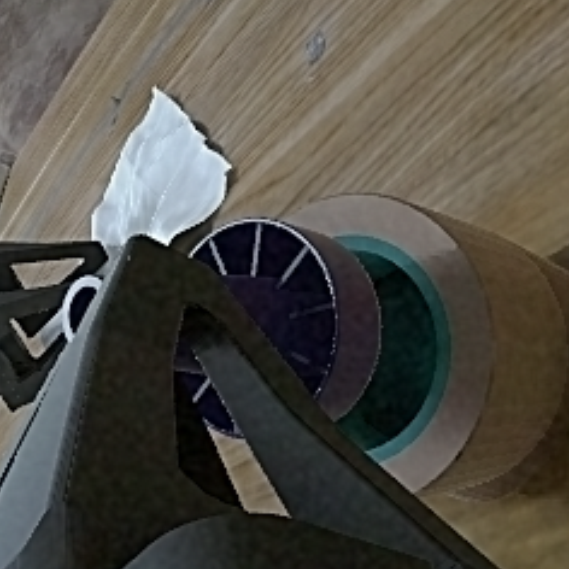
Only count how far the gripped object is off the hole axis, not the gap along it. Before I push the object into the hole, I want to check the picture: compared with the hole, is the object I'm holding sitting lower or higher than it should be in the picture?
higher
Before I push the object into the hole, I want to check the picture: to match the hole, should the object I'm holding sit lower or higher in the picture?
lower
